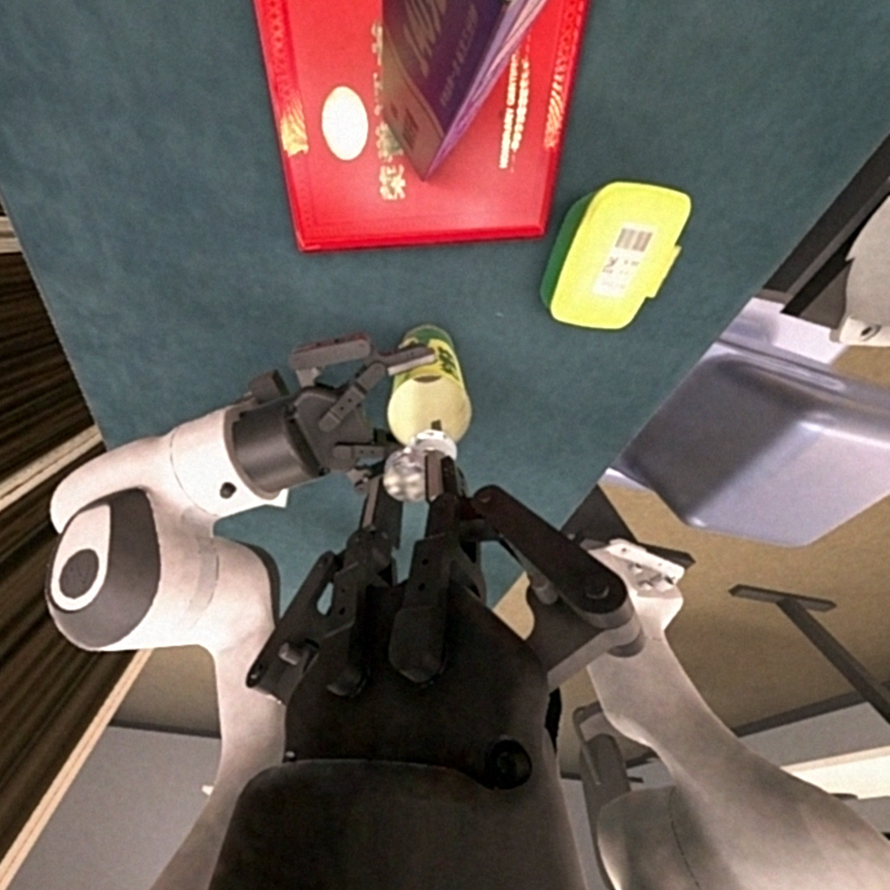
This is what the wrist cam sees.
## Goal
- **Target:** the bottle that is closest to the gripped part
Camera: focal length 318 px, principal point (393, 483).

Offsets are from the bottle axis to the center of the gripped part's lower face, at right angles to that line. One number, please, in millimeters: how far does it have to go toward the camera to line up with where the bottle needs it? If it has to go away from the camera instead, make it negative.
-6.8 mm
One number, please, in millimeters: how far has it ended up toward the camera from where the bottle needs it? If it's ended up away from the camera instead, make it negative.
+6.8 mm
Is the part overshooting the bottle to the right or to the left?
left
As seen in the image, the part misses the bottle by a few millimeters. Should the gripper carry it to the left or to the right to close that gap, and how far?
To the right, 11.8 mm
